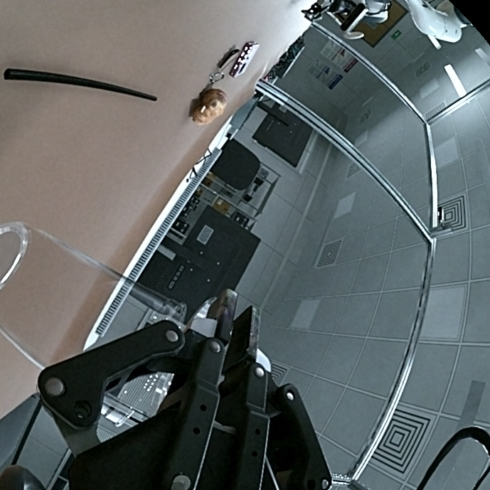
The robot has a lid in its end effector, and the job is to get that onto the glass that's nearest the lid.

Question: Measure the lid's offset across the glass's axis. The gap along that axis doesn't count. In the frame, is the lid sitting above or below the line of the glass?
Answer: Above
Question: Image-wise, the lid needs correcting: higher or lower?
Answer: Lower
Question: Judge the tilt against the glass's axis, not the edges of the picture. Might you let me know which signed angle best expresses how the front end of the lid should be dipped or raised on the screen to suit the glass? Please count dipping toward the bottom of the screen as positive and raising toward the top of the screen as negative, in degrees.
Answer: -2°
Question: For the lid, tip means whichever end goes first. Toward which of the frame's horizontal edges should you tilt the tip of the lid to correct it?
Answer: Toward the top edge
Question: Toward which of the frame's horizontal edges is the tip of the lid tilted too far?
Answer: Toward the bottom edge
